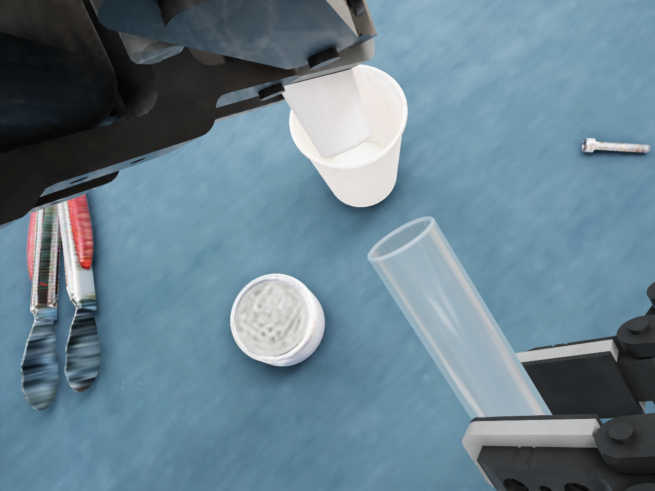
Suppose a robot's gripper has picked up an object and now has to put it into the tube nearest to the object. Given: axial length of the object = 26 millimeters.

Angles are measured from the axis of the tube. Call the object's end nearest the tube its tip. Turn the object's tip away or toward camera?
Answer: toward

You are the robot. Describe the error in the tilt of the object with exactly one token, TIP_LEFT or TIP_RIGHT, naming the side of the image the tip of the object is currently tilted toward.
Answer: TIP_LEFT

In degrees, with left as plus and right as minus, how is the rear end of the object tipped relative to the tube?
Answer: -8°

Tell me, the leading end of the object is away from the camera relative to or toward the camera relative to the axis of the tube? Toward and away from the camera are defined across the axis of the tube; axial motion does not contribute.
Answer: Away

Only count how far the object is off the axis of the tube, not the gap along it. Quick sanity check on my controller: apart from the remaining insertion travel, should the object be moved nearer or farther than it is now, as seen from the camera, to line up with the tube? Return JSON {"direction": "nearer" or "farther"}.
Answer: {"direction": "nearer"}
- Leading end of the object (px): (347, 147)
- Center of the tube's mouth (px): (399, 236)
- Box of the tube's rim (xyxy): [370, 217, 429, 256]
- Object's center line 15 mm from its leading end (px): (323, 95)
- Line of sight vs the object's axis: 81 degrees
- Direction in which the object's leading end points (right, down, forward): [0.42, 0.85, 0.30]
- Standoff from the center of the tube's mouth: 28.0 mm
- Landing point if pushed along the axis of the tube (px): (399, 231)
